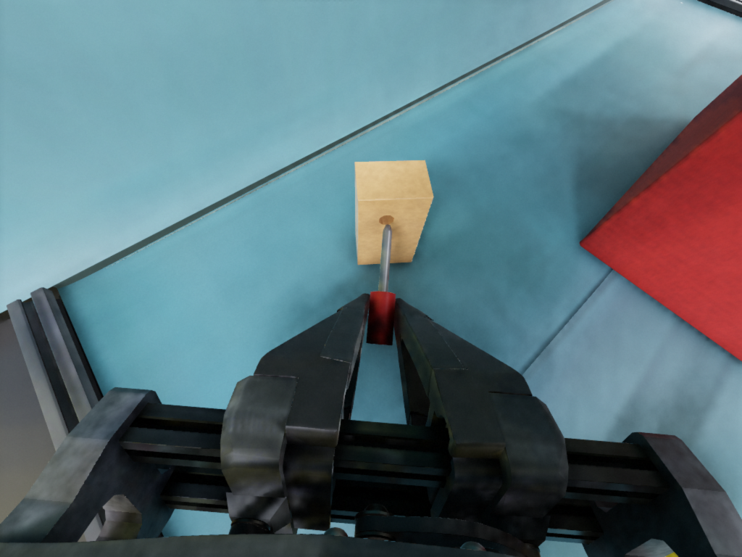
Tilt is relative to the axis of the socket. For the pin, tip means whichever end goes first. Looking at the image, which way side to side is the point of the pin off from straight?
Right

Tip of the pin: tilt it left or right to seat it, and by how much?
Left by 11.2°

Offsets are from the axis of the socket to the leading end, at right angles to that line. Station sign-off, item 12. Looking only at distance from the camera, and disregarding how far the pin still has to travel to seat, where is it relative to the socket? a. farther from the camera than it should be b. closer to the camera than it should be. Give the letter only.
b

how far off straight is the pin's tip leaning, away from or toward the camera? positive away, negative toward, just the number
-13.4°

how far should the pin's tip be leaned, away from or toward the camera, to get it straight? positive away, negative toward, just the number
+13.4°
